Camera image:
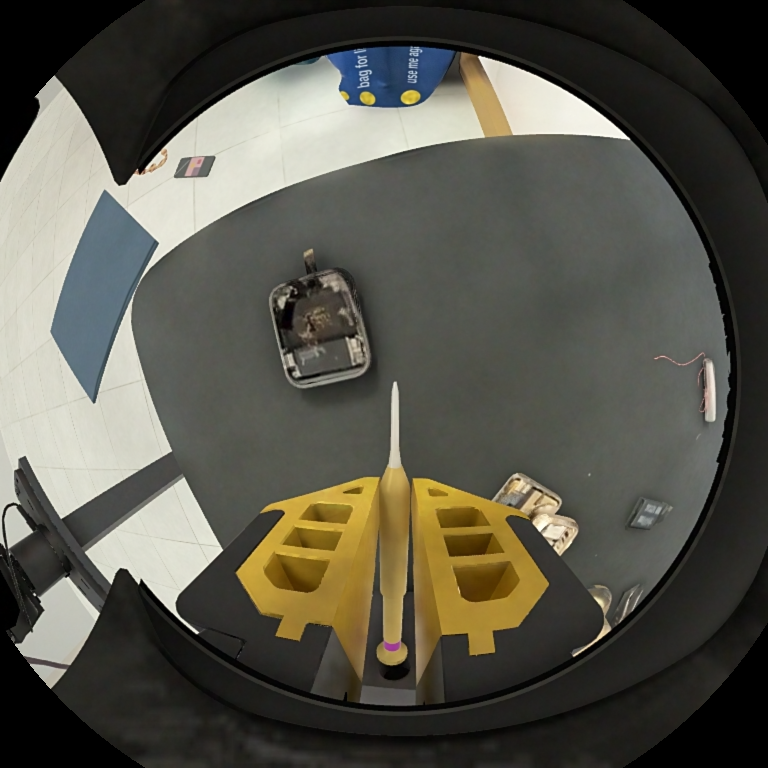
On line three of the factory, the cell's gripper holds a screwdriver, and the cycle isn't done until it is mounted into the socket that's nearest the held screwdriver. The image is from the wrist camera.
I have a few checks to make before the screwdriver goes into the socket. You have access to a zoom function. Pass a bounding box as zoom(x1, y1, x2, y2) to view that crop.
zoom(330, 580, 450, 700)
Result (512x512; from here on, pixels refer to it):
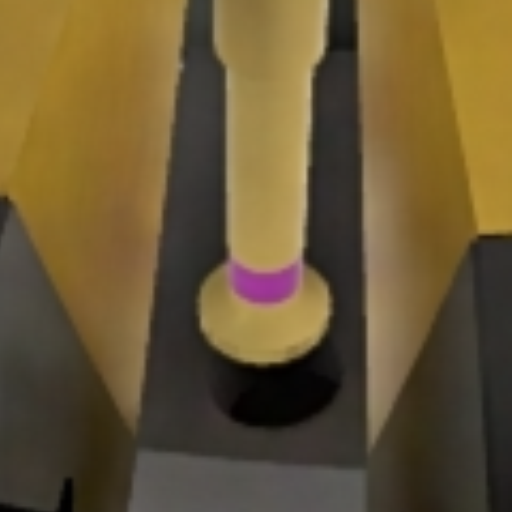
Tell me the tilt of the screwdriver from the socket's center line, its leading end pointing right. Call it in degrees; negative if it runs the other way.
-9
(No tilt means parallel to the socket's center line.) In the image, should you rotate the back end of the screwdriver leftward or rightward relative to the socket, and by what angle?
Leftward, 9°
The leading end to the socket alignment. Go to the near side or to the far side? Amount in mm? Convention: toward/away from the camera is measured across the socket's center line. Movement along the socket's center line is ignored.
near side, 3.8 mm
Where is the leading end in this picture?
[264, 318]
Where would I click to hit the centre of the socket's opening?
[274, 374]
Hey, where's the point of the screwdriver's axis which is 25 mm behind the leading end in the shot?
[266, 197]
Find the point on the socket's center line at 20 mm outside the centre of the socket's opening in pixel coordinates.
[246, 292]
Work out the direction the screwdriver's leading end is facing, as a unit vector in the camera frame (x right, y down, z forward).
[0.00, 0.99, 0.15]
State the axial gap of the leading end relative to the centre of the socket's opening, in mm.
7.4 mm
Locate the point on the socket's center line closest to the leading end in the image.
[264, 345]
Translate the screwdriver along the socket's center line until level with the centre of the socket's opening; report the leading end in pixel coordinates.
[274, 347]
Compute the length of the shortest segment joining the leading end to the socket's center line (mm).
3.9 mm
